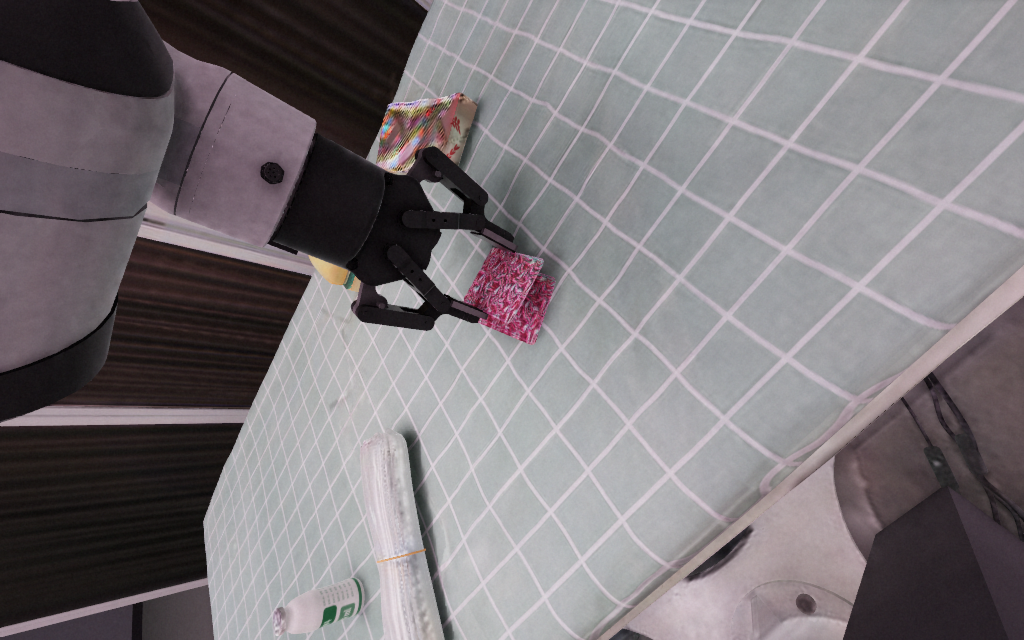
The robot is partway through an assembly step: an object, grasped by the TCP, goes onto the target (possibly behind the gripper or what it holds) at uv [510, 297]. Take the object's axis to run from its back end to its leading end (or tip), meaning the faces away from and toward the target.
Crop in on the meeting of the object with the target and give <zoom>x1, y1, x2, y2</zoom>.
<zoom>430, 220, 600, 390</zoom>
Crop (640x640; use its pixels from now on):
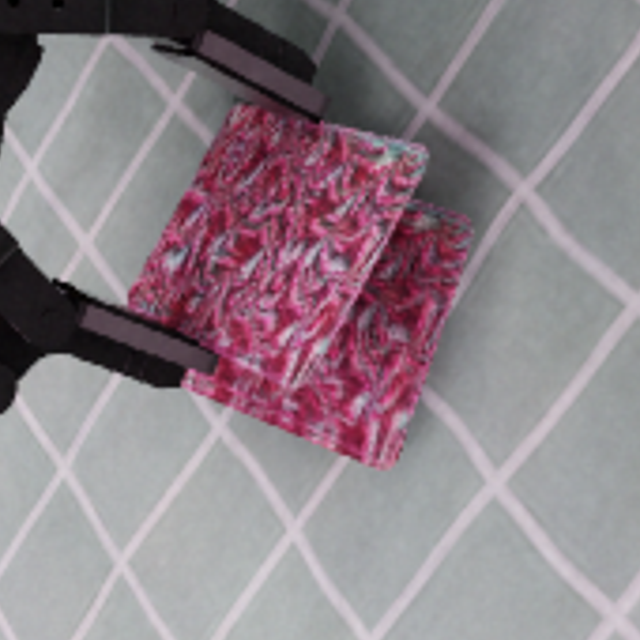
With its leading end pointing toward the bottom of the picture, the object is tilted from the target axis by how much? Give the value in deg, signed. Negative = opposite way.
+16
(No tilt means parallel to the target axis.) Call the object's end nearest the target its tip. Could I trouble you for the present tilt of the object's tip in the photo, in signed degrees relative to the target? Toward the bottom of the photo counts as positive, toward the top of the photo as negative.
+16°
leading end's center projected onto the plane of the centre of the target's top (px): [302, 292]
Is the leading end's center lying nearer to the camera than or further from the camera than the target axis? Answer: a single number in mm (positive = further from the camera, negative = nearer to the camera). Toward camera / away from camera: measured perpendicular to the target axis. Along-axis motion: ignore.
0
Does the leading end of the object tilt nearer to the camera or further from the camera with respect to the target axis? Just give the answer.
nearer
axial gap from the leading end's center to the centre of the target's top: 19 mm
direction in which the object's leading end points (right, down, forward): [0.70, 0.44, 0.57]
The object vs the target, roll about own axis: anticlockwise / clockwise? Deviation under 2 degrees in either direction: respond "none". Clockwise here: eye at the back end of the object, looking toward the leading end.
none
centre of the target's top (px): [301, 291]
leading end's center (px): [242, 276]
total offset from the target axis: 0 mm
